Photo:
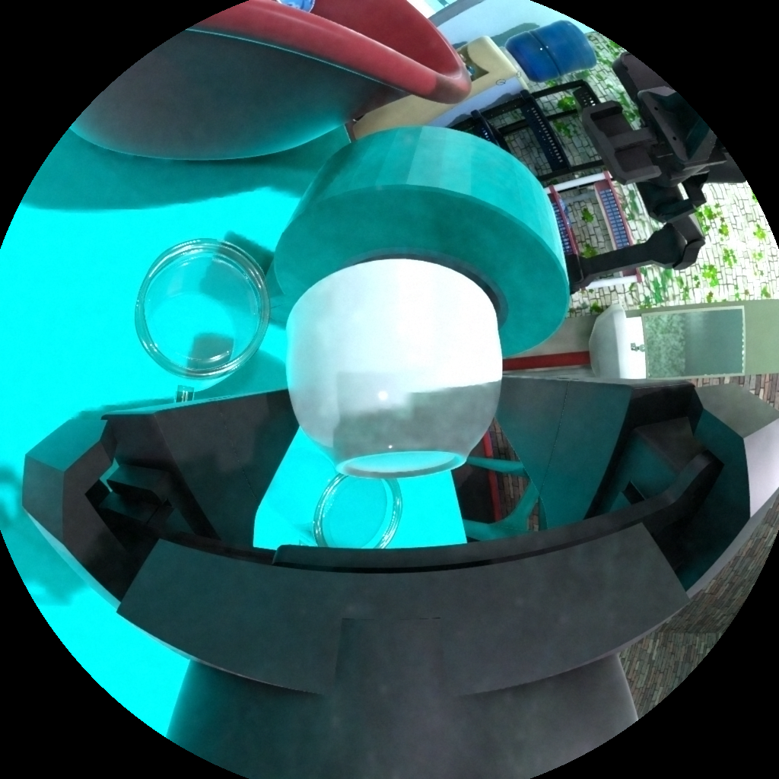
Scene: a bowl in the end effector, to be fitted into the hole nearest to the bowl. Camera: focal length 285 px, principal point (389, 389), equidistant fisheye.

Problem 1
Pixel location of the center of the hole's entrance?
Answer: (416, 308)
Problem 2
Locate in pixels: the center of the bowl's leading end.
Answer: (392, 342)
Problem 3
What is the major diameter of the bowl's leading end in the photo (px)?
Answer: 209 px
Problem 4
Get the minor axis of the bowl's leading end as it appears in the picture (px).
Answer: 132 px
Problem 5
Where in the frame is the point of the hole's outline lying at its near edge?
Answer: (429, 256)
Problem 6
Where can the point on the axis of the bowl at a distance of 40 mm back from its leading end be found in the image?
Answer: (399, 441)
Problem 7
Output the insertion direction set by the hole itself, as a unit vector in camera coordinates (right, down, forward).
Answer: [0.18, -0.96, 0.23]
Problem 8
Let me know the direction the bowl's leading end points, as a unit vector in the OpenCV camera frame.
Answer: [-0.05, -0.89, 0.46]
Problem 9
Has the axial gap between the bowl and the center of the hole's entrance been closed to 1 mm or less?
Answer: no
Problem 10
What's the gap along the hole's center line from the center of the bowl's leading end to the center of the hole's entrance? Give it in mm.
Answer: 30.9 mm
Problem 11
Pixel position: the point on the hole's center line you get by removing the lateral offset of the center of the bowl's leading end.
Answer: (407, 364)
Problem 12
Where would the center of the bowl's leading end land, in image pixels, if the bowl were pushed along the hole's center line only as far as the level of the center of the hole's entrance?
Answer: (404, 280)
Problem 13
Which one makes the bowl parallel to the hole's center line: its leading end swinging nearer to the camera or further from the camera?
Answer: nearer
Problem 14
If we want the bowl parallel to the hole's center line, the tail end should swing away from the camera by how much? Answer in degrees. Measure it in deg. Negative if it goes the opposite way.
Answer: 14
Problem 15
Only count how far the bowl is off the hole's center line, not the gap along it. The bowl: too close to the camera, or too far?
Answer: Too close
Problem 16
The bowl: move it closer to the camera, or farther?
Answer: Farther
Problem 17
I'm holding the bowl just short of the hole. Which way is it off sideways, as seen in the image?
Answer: Left.
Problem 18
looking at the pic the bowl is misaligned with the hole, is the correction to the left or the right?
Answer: to the right
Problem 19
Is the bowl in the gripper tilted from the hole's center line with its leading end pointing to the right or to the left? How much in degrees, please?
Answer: left, 13 deg
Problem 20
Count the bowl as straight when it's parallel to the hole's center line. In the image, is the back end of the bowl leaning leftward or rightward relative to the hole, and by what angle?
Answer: Rightward, 13°
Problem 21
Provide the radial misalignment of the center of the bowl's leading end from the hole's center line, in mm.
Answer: 24.6 mm
